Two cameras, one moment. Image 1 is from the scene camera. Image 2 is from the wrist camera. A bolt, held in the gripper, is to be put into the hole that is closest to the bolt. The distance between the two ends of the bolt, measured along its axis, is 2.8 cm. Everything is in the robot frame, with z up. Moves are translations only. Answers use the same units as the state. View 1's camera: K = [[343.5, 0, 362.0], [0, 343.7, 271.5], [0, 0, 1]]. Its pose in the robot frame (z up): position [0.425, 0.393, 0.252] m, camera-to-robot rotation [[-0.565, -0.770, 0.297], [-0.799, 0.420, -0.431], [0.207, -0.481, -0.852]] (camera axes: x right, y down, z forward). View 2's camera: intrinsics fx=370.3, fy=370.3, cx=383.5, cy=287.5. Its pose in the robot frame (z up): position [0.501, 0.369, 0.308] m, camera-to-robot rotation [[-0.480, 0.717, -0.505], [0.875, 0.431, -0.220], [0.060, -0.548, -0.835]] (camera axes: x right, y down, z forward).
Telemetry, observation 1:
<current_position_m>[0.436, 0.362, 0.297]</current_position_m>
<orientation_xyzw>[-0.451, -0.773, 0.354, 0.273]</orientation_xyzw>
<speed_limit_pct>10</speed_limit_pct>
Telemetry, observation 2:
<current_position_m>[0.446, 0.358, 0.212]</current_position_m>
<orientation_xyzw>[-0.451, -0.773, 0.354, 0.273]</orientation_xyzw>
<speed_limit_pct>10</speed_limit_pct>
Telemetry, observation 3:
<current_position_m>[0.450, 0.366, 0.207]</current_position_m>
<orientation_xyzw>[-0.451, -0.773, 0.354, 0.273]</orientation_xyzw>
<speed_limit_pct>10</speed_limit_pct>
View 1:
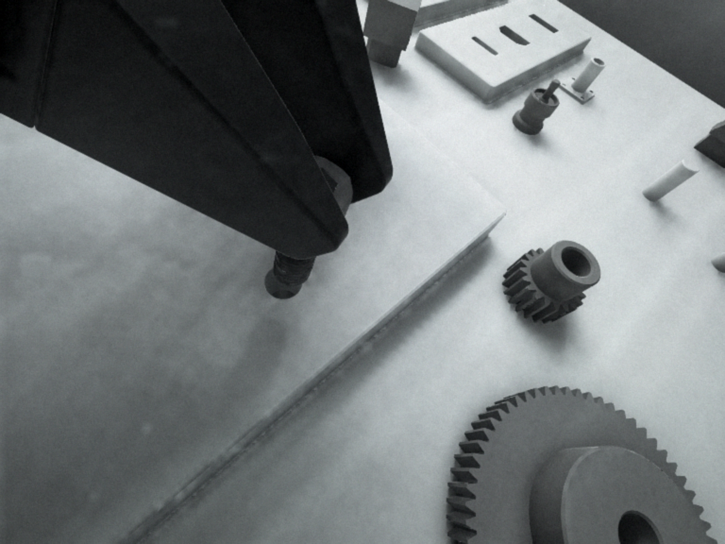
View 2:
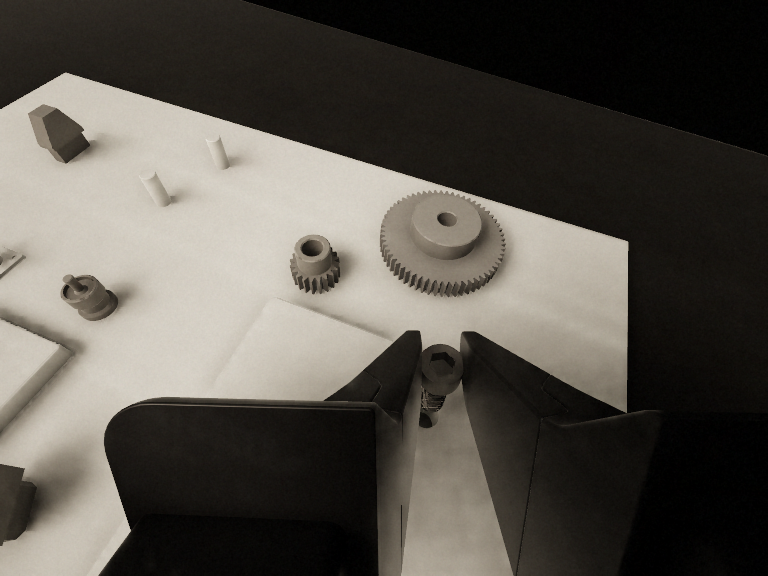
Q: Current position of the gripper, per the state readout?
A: [0.450, 0.366, 0.207]
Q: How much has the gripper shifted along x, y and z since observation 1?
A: [0.014, 0.004, -0.090]
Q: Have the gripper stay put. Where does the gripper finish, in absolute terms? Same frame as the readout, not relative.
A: [0.450, 0.366, 0.207]
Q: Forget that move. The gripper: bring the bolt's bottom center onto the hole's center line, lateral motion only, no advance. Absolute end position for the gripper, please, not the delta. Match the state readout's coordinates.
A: [0.452, 0.367, 0.207]
